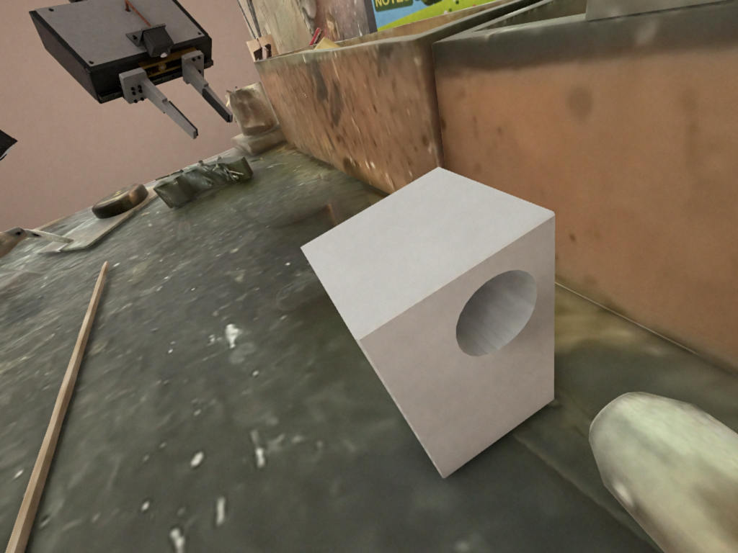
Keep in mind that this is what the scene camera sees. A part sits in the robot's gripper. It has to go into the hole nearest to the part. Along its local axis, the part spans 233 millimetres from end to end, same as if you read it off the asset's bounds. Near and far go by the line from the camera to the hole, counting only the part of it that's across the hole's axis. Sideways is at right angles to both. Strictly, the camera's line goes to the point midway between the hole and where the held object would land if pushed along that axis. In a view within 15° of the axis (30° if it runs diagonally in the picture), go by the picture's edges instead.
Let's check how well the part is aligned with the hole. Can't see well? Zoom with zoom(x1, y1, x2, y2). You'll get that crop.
zoom(418, 200, 738, 520)
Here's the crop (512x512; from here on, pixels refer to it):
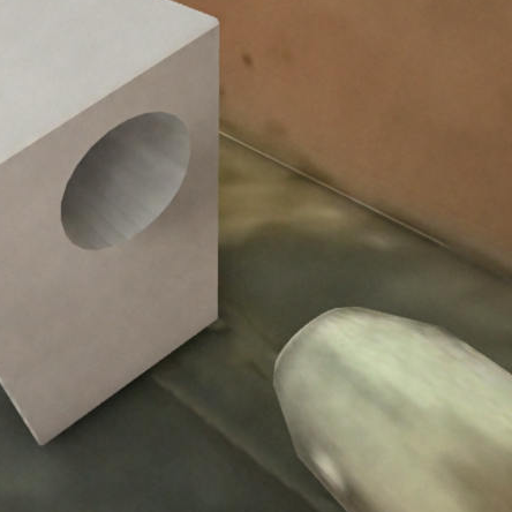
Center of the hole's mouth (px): (127, 185)
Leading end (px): (307, 342)
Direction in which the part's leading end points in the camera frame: [-0.39, -0.50, 0.77]
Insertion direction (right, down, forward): [-0.41, -0.48, 0.78]
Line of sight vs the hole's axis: 58.8°
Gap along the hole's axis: 26.0 mm
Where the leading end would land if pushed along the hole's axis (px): (133, 198)
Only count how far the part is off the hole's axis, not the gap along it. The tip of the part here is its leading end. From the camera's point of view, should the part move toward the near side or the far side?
Toward the near side.
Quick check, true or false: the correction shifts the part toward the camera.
True
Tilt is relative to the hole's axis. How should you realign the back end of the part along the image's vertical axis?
Tilt it up
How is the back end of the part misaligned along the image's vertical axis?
Tilted down
